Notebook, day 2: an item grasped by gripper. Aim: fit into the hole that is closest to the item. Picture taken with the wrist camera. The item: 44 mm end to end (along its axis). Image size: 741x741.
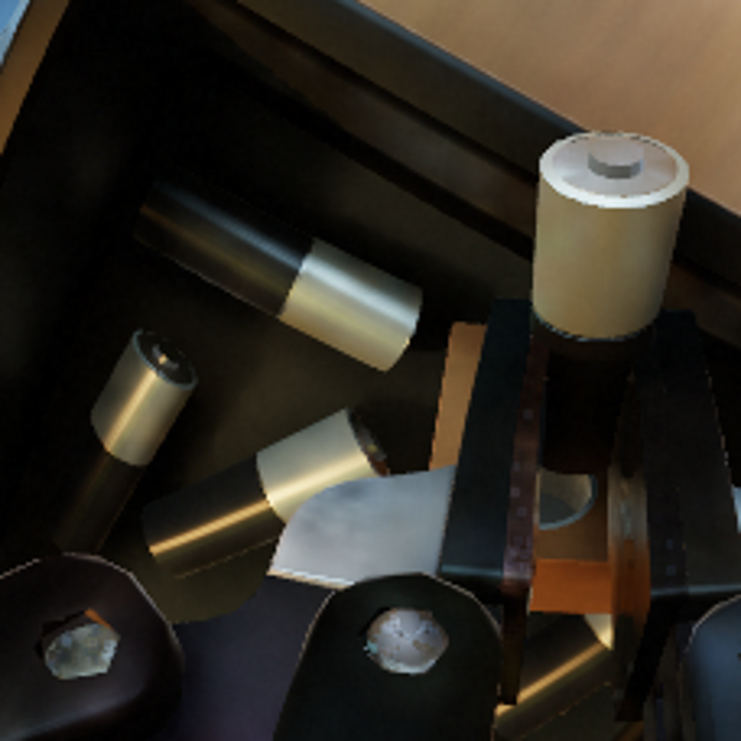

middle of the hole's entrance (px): [533, 485]
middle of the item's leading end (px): [574, 444]
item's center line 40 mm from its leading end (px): [612, 189]
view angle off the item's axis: 31 degrees
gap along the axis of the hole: 8.5 mm
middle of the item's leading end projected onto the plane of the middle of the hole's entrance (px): [568, 478]
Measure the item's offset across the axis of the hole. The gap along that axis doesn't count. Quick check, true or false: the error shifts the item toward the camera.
False
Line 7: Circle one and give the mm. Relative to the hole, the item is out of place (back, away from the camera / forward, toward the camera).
Back, away from the camera, 1.8 mm
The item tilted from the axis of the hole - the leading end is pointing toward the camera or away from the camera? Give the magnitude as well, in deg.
away, 1 degree
